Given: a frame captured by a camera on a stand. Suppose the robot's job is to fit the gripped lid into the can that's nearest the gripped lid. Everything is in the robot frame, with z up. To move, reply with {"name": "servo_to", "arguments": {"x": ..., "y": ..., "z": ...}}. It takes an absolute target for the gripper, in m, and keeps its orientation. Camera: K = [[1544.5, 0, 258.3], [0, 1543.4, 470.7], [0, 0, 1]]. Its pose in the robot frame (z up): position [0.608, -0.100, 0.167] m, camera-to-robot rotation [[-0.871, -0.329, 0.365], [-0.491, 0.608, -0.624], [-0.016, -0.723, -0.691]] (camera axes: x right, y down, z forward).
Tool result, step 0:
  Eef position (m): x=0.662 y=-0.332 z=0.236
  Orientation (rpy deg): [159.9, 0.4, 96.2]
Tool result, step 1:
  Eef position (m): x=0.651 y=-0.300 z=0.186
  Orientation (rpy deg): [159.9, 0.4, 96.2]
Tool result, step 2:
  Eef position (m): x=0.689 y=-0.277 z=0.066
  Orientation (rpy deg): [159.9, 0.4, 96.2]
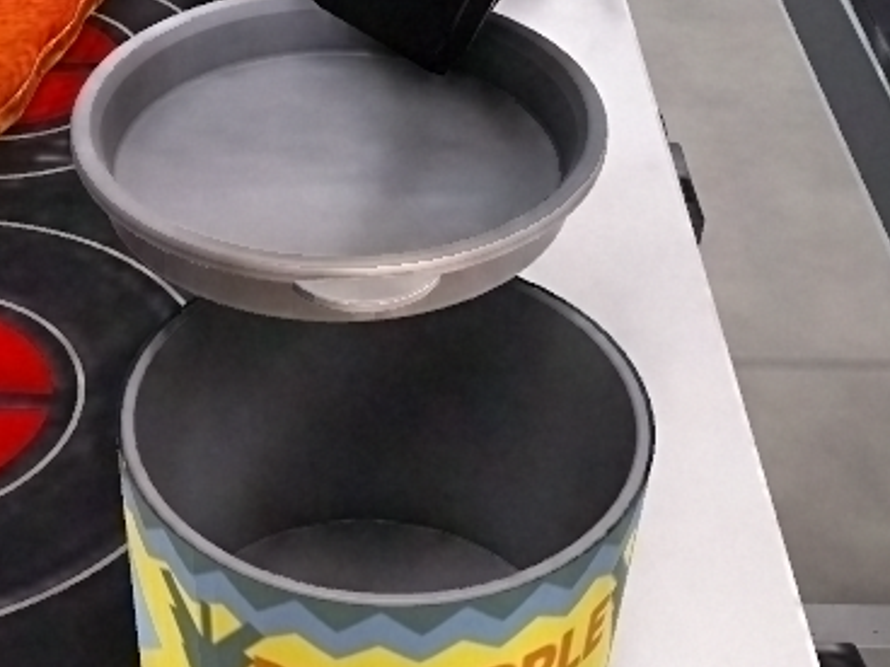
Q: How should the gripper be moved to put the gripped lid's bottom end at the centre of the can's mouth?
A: {"name": "servo_to", "arguments": {"x": 0.671, "y": -0.255, "z": 0.053}}
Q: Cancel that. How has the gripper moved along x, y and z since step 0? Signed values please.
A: x=0.027 y=0.055 z=-0.170
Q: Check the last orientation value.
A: [159.9, 0.4, 96.2]
